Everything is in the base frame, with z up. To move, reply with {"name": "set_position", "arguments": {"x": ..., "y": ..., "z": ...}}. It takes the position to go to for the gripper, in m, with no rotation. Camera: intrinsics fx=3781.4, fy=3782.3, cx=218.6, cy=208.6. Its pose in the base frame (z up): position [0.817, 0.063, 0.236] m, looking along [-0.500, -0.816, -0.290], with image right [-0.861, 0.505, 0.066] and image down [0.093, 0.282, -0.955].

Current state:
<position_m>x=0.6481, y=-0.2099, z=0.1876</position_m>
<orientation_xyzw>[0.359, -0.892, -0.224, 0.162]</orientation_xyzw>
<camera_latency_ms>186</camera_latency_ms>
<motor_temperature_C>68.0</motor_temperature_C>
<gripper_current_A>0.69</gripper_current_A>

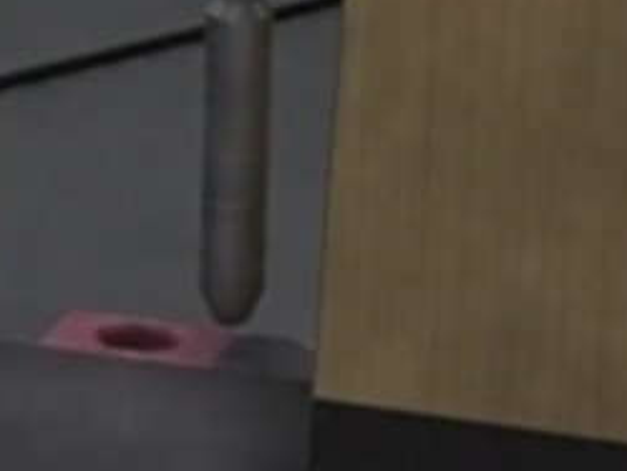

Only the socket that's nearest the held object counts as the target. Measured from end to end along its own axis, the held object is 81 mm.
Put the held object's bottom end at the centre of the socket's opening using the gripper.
{"name": "set_position", "arguments": {"x": 0.6551, "y": -0.2146, "z": 0.1852}}

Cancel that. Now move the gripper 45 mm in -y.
{"name": "set_position", "arguments": {"x": 0.6481, "y": -0.2549, "z": 0.1876}}
